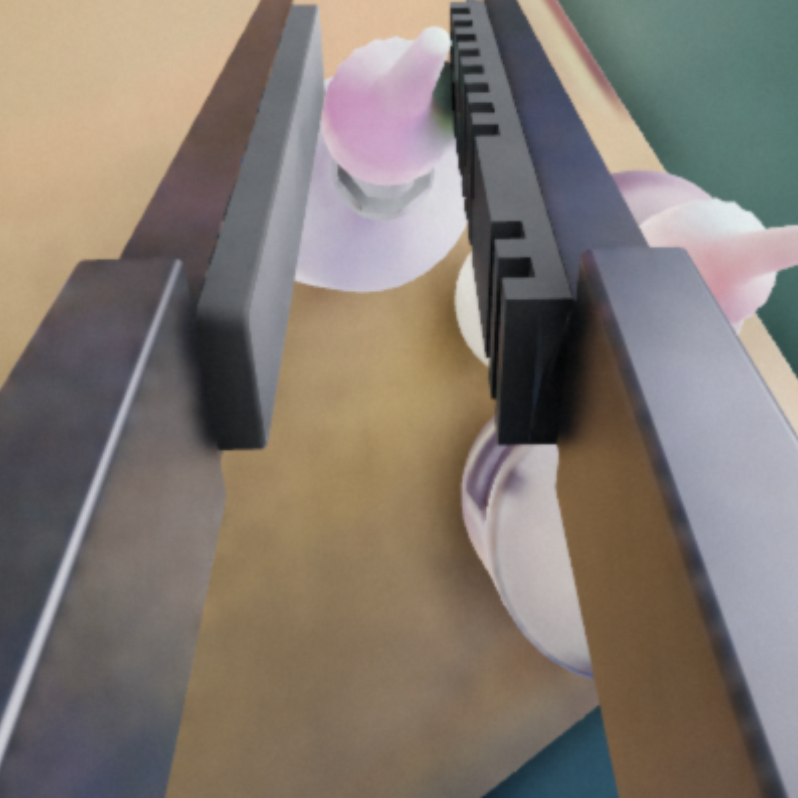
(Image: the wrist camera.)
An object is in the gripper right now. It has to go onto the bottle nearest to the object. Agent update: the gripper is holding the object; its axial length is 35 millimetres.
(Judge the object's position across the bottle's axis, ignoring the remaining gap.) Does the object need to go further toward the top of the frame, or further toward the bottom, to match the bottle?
Further toward the bottom

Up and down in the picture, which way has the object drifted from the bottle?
Up

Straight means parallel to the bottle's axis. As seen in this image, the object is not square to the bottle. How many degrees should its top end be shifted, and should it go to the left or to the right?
2 degrees, to the left
